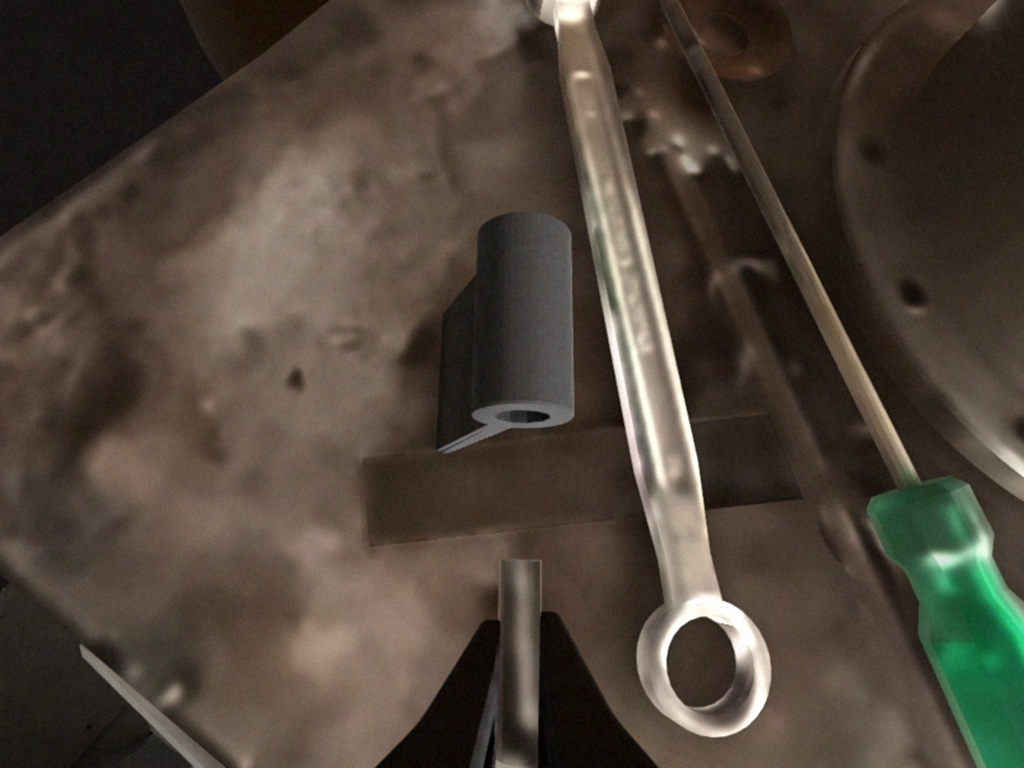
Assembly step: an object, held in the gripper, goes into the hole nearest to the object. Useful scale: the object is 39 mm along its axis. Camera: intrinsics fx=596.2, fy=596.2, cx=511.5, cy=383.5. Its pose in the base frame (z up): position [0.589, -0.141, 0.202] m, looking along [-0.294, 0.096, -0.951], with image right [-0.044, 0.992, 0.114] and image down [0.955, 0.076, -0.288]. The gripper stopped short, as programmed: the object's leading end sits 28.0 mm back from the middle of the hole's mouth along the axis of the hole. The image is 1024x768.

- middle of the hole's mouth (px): (522, 416)
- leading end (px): (520, 559)
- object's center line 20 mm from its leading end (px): (519, 676)
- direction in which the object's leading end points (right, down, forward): [0.01, -0.96, 0.26]
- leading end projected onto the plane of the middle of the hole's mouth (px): (521, 414)

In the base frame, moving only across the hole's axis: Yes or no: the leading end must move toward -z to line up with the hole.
yes

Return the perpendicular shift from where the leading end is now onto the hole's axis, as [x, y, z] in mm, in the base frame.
[0.0, 0.4, -1.6]

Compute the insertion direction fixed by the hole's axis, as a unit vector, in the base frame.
[-1.00, -0.03, 0.00]

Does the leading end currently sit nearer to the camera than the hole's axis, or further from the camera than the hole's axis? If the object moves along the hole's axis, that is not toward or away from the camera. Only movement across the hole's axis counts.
nearer

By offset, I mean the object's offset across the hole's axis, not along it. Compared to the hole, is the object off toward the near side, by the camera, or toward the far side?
Toward the near side, 1.7 mm.

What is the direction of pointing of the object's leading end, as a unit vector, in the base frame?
[-1.00, -0.04, 0.03]
